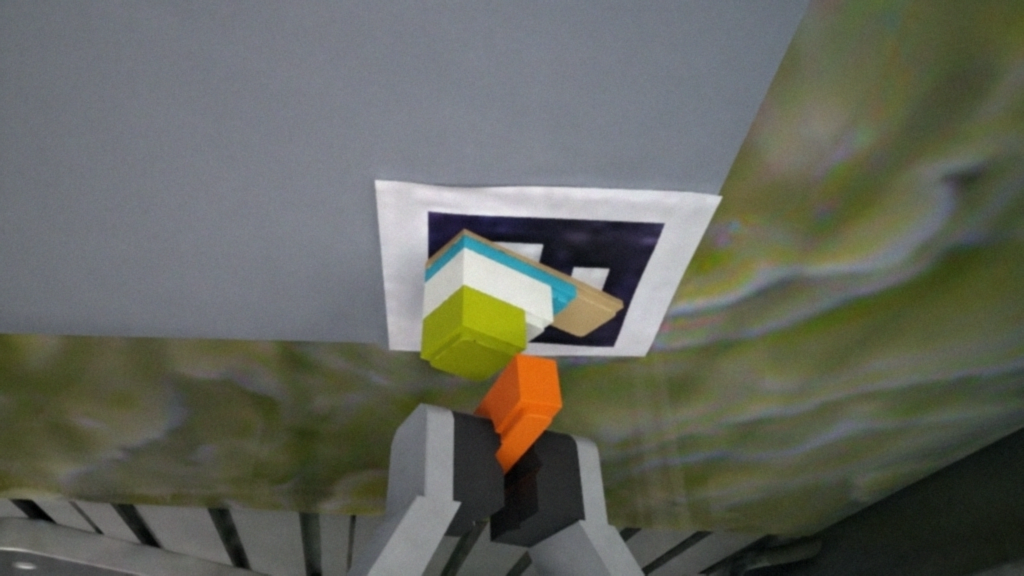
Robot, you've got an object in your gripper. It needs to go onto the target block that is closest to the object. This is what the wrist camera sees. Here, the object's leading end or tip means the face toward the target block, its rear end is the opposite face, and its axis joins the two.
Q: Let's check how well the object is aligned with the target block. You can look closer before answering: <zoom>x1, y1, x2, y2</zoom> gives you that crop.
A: <zoom>320, 250, 610, 540</zoom>
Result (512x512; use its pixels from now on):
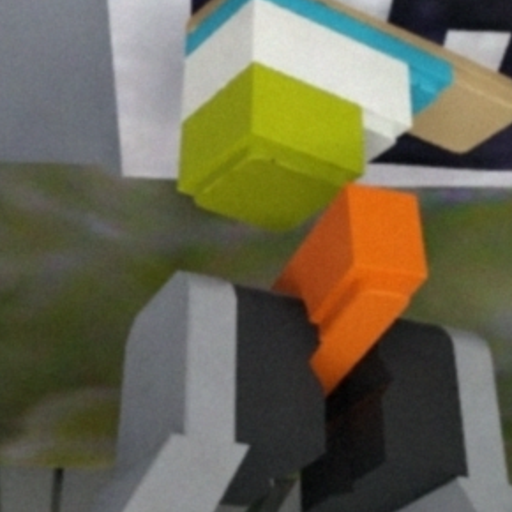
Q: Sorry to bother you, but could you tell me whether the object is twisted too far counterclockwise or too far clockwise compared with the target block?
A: Counterclockwise
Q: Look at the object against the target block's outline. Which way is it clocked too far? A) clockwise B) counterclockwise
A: B
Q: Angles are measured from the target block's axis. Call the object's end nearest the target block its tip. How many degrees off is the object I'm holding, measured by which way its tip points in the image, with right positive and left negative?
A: -3°
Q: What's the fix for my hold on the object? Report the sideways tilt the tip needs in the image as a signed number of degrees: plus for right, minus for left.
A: 3°
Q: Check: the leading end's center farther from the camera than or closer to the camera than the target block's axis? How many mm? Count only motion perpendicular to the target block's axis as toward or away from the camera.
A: closer, 1.9 mm
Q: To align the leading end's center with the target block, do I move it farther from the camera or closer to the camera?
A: farther
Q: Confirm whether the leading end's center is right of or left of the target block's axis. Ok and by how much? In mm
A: right, 5.7 mm
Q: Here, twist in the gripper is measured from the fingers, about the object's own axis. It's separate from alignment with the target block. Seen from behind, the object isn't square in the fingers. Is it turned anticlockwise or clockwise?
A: anticlockwise
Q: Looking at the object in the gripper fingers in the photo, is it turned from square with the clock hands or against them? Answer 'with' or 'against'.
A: against
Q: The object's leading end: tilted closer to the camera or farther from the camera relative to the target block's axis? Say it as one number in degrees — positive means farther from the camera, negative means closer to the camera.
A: 5
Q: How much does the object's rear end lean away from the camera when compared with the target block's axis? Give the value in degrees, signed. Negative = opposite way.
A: -5
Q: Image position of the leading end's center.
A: (321, 268)
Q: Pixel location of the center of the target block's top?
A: (270, 197)
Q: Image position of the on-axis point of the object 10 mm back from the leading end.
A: (327, 351)
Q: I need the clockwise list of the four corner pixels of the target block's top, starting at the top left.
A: (186, 204), (254, 152), (354, 190), (284, 236)
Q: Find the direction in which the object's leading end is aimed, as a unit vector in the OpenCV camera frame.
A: [-0.07, -0.75, 0.65]
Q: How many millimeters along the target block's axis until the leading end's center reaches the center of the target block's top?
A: 10.0 mm
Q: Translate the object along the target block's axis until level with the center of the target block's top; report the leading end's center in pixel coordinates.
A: (319, 188)
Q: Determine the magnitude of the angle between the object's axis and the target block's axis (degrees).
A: 6°
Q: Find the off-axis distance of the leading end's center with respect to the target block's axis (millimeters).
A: 6.0 mm
